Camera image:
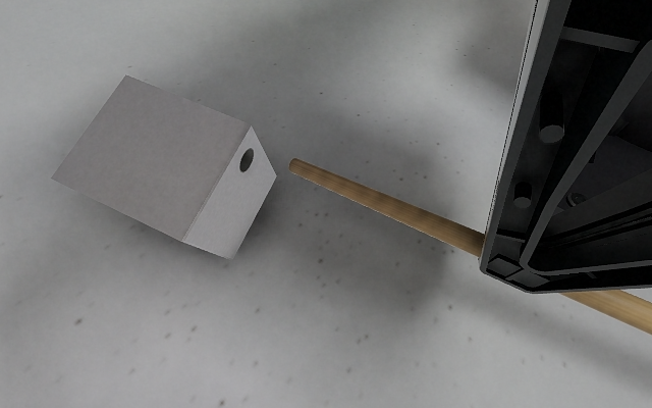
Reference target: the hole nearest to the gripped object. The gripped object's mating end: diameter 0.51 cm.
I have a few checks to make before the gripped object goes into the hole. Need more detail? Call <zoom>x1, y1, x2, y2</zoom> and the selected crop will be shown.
<zoom>200, 80, 400, 280</zoom>
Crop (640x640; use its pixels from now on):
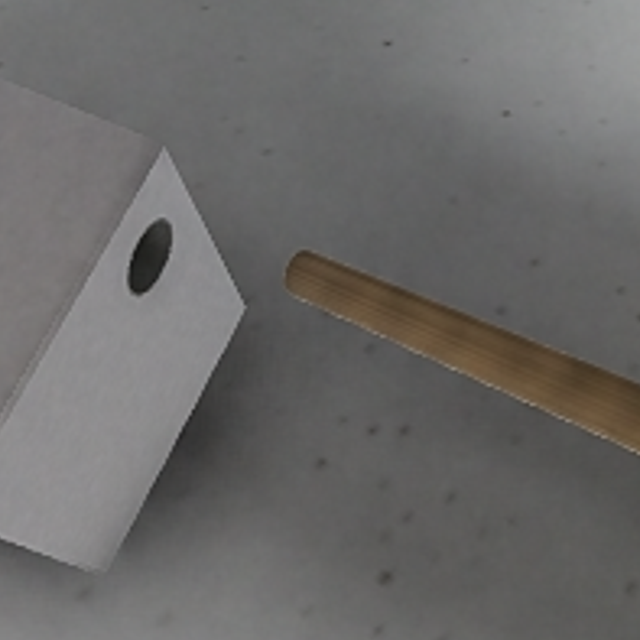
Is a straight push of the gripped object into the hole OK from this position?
Not yet. Shift the gripped object 3.8 mm down in the image and 4.4 mm towards the camera. Then guide it straight in.
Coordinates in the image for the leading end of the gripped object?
(290, 268)
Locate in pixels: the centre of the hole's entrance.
(150, 257)
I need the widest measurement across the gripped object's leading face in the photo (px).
48
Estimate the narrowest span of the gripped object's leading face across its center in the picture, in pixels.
15
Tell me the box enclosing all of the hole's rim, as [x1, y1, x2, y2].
[128, 221, 171, 294]
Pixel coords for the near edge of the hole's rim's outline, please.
(134, 252)
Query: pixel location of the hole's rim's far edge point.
(165, 263)
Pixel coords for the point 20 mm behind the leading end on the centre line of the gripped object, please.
(500, 358)
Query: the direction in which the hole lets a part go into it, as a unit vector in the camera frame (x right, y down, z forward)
[-0.91, -0.39, 0.16]
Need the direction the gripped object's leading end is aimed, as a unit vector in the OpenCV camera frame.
[-0.90, -0.40, 0.16]
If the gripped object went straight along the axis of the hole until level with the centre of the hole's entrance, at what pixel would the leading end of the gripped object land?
(186, 225)
